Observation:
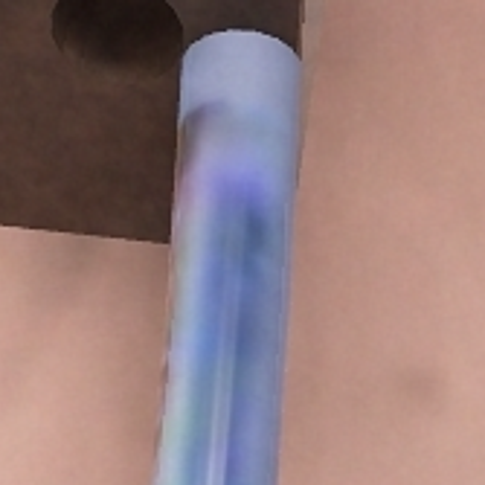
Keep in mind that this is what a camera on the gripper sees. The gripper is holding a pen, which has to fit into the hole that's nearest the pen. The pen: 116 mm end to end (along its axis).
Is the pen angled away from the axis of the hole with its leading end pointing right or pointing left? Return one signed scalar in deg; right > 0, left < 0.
-6.2
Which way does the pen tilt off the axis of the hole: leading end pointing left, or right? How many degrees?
left, 6.2°
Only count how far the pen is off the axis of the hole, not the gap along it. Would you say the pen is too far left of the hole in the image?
No
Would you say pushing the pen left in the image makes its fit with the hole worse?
No
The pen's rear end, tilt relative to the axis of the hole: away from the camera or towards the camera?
away
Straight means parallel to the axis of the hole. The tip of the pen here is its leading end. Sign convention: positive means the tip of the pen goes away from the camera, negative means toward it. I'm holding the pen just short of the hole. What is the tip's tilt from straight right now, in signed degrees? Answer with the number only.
-12.6
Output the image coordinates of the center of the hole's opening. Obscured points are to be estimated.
[117, 32]
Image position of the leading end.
[241, 67]
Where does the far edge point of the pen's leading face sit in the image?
[231, 101]
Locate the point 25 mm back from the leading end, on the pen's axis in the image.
[222, 421]
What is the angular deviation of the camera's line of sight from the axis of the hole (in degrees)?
41.2°
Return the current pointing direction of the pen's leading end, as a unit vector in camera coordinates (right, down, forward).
[0.04, -0.94, 0.35]
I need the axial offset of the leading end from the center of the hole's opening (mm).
1 mm
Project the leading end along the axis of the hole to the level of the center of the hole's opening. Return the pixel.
[243, 54]
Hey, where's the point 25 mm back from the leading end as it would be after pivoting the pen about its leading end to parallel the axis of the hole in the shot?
[190, 362]
